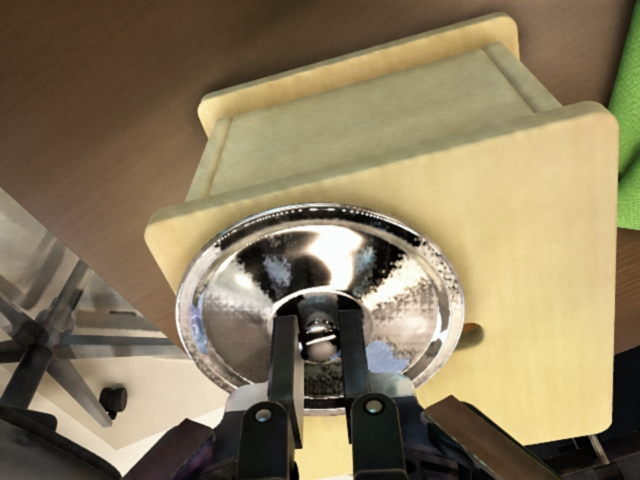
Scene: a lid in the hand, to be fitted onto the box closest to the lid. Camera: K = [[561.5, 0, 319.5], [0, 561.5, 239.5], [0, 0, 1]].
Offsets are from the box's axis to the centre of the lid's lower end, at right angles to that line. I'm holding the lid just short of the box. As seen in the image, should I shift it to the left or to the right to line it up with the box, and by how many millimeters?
To the right, 30.5 mm
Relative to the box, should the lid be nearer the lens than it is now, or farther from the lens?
Farther
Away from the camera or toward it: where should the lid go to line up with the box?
Away from it
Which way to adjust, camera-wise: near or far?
Far.
